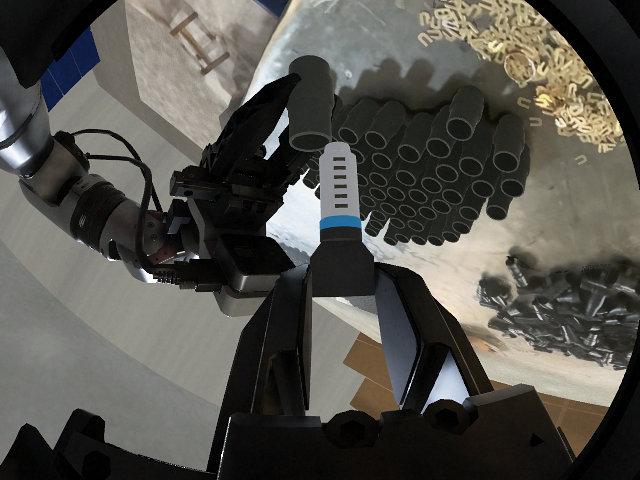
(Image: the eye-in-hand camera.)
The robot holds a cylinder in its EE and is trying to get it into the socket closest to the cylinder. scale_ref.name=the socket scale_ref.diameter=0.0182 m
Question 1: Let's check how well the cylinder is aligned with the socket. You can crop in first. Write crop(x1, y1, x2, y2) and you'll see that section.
crop(200, 0, 490, 290)
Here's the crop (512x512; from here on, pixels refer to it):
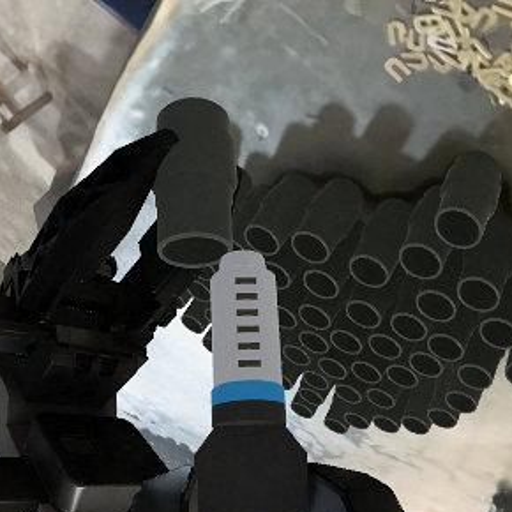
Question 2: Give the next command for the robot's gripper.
Move the cylinder 11.7 mm left and 21.9 mm to the far side. Then push it straight in.
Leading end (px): [242, 260]
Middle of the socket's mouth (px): [194, 252]
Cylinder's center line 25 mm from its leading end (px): [246, 365]
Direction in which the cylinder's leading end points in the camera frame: [-0.02, -0.99, 0.16]
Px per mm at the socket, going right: 3.6
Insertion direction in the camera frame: [-0.03, -0.99, 0.14]
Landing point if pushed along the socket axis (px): [239, 209]
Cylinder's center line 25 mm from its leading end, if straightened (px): [247, 366]
